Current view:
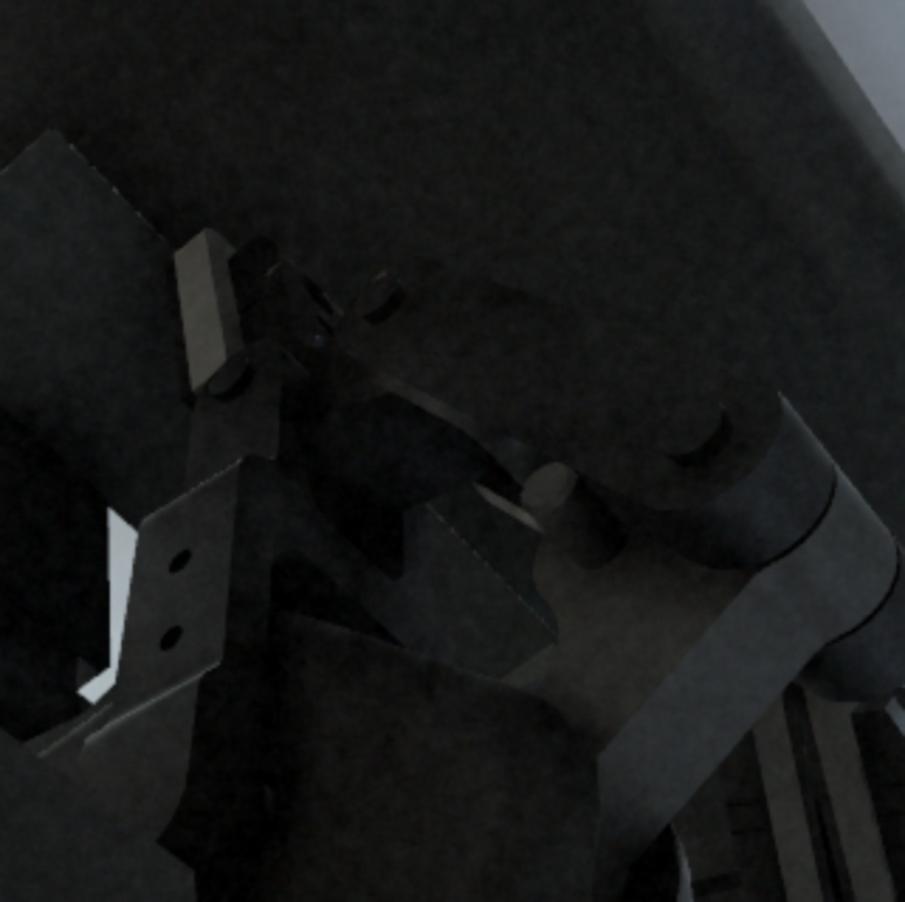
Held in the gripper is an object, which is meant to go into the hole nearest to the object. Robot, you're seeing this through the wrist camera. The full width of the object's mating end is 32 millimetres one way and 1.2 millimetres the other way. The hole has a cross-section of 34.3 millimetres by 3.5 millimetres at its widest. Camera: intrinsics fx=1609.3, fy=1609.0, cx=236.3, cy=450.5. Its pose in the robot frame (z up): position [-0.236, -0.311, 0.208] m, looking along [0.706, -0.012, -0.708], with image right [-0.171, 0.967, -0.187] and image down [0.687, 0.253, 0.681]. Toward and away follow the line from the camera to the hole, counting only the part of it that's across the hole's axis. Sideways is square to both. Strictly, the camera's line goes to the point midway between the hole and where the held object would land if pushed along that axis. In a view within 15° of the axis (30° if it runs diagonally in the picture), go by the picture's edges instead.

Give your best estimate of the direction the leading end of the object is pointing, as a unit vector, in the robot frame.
[0.63, 0.78, -0.01]

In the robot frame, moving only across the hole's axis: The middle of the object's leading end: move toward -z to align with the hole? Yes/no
yes

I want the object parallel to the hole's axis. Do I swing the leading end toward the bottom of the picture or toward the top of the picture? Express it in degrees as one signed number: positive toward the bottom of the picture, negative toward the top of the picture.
1

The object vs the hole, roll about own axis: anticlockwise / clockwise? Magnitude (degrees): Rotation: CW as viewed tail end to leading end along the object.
20 deg anticlockwise

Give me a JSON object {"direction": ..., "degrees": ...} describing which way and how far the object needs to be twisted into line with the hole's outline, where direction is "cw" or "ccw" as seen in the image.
{"direction": "cw", "degrees": 20}

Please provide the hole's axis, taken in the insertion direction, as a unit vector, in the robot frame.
[0.63, 0.78, 0.00]

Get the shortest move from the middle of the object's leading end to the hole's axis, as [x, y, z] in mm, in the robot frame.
[-4.6, 3.7, -12.4]

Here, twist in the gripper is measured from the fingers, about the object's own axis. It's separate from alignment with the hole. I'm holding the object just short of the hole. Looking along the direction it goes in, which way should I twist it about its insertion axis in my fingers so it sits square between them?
Clockwise

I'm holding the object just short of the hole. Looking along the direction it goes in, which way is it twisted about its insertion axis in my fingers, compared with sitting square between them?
Counterclockwise

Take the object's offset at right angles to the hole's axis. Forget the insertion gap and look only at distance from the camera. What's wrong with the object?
Too close to the camera.

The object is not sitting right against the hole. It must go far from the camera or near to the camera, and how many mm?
Far from the camera, by 6 mm.

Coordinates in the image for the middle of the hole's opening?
(757, 873)

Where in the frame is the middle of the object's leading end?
(473, 696)

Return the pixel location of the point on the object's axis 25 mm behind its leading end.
(373, 602)

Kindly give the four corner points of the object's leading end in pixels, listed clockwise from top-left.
(391, 751), (557, 634), (559, 639), (392, 756)

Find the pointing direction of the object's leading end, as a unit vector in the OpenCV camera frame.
[0.65, 0.62, 0.44]

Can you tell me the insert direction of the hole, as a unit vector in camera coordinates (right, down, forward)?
[0.64, 0.63, 0.43]

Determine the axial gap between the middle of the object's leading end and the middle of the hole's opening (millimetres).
76

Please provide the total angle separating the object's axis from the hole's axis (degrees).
1
